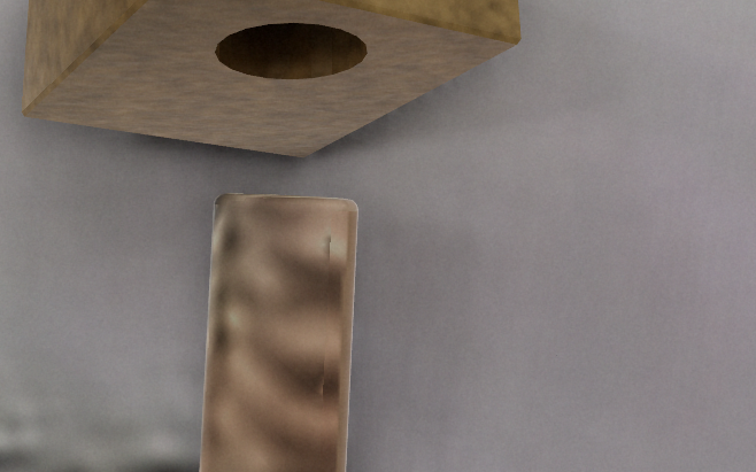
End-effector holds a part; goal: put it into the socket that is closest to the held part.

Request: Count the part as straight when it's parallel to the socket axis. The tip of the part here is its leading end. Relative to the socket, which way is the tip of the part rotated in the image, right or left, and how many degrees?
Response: Right, 3.6 degrees

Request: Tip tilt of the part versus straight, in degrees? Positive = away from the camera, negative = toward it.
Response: -16.1°

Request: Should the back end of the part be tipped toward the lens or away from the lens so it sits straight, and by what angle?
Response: Toward the lens, 16.1°

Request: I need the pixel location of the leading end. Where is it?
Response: (286, 196)

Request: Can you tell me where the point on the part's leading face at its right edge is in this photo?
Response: (358, 199)

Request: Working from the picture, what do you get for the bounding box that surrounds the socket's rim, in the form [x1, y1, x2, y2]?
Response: [215, 23, 366, 79]

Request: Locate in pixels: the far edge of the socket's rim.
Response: (291, 79)

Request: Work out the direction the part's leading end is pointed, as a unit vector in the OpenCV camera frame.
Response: [0.05, -1.00, 0.06]

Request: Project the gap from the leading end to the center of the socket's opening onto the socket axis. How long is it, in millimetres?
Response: 15 mm

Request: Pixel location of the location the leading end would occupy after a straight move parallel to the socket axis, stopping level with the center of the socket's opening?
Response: (285, 51)

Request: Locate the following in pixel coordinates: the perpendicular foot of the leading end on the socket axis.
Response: (293, 197)

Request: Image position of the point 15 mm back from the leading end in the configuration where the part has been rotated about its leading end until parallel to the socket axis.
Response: (288, 355)
